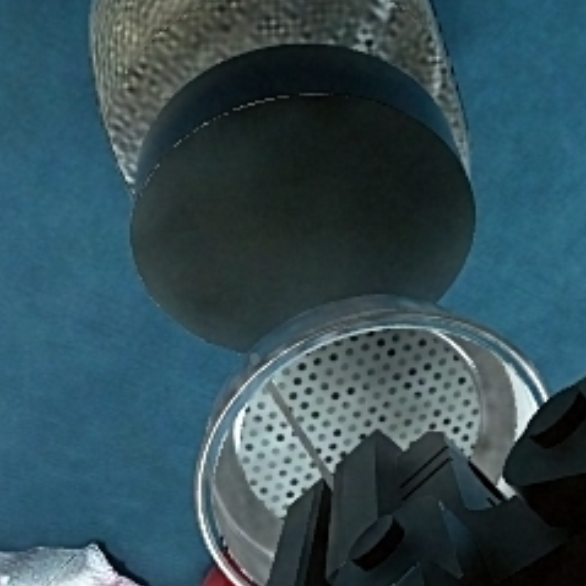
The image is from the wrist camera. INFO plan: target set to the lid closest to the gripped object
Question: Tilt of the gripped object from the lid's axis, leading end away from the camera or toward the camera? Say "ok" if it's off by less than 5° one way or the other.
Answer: Away
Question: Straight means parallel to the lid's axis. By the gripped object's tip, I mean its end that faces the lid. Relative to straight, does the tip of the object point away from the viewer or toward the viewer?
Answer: away
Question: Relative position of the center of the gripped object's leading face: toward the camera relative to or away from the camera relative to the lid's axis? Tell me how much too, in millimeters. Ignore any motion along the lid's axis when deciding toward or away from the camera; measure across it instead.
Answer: Toward, 1.6 mm
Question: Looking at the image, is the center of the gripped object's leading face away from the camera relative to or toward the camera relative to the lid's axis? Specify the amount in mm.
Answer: Toward, 1.6 mm
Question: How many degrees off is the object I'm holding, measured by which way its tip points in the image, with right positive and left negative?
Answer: -8°
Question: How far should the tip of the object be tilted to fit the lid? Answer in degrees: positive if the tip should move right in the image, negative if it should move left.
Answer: +8°
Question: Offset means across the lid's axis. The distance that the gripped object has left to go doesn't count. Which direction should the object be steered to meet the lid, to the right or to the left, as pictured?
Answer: It should be steered to the left.
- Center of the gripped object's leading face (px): [362, 435]
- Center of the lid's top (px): [305, 242]
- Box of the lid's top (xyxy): [130, 93, 475, 360]
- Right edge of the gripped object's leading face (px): [503, 401]
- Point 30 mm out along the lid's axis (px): [322, 365]
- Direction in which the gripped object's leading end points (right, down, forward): [-0.28, -0.31, 0.91]
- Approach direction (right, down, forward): [-0.17, -0.65, 0.74]
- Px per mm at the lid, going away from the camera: 4.2
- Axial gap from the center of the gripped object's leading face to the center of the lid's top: 46.3 mm
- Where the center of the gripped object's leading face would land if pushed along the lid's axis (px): [328, 232]
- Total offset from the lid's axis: 4.7 mm
